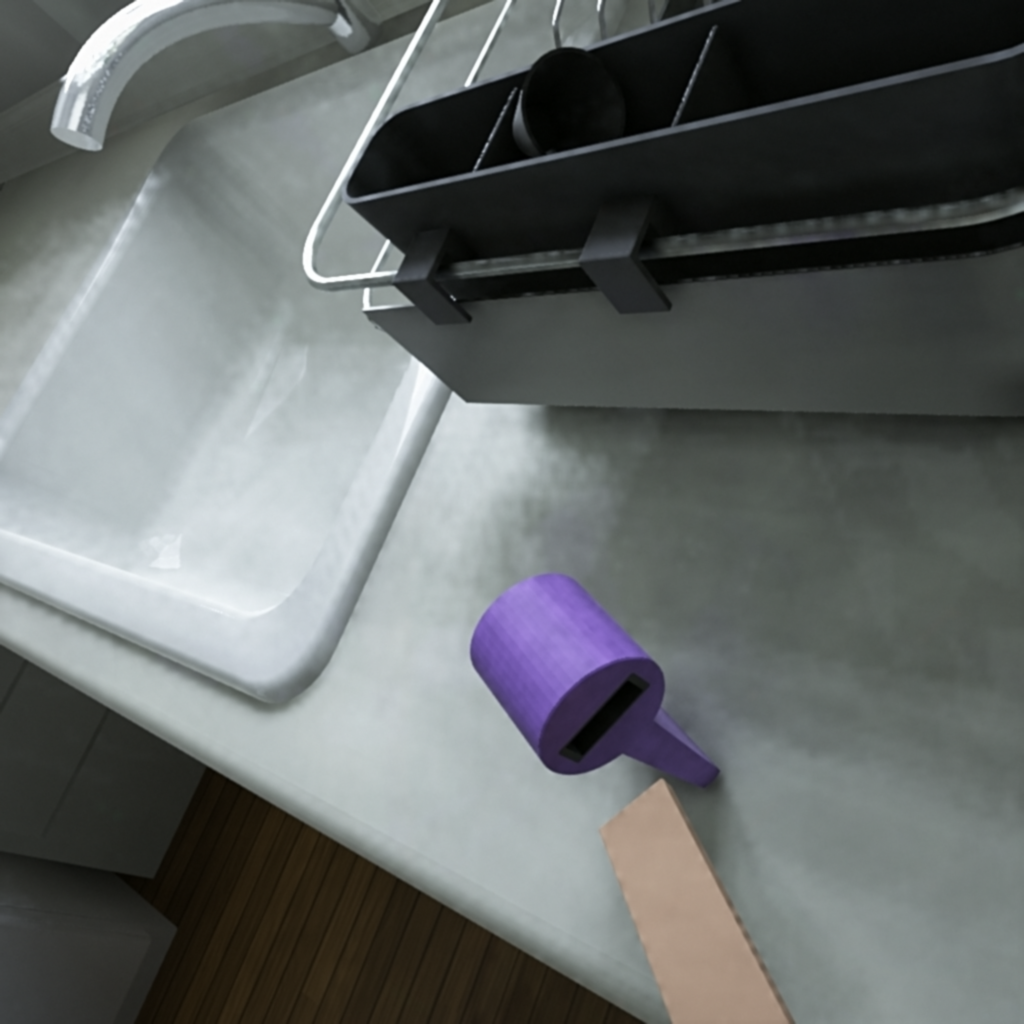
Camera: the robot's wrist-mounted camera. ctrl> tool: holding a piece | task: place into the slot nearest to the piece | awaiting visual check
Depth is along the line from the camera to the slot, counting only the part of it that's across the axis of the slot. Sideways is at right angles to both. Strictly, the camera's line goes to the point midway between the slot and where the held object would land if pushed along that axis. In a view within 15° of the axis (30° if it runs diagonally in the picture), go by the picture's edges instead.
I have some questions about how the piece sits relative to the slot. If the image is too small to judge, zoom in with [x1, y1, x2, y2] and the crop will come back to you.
[420, 504, 940, 1024]
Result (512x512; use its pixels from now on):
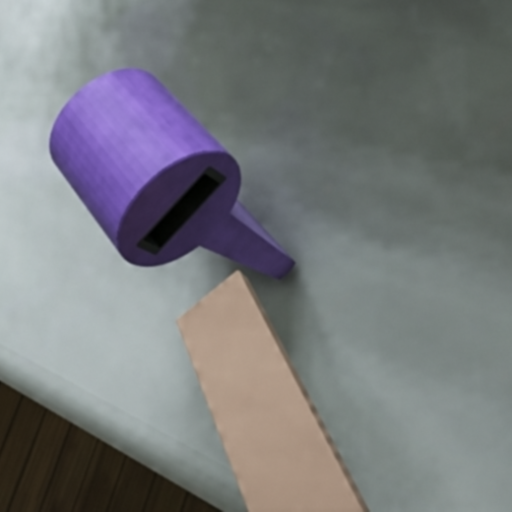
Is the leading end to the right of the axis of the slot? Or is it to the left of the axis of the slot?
Left
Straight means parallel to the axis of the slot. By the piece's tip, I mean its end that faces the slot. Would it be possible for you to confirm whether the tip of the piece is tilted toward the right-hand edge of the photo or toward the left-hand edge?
It is tilted toward the right-hand edge.
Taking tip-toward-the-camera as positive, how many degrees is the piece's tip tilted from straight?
-21 degrees
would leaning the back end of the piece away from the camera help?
yes
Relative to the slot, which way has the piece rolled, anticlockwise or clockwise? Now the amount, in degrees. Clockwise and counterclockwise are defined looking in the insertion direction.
Clockwise, 4°
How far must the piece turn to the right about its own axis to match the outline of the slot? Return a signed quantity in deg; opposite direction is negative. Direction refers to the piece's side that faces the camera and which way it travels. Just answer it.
-4
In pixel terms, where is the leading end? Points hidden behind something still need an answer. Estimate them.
(211, 299)
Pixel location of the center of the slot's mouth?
(181, 211)
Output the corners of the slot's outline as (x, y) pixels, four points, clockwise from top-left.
(204, 173), (220, 183), (159, 248), (142, 239)
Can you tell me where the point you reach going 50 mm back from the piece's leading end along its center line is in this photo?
(281, 455)
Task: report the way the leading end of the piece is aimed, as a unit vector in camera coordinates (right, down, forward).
[-0.17, -0.36, 0.92]
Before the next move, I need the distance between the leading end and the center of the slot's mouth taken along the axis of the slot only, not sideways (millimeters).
29.2 mm
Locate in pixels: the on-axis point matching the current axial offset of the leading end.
(242, 283)
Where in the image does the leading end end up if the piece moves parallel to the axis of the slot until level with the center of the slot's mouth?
(153, 225)
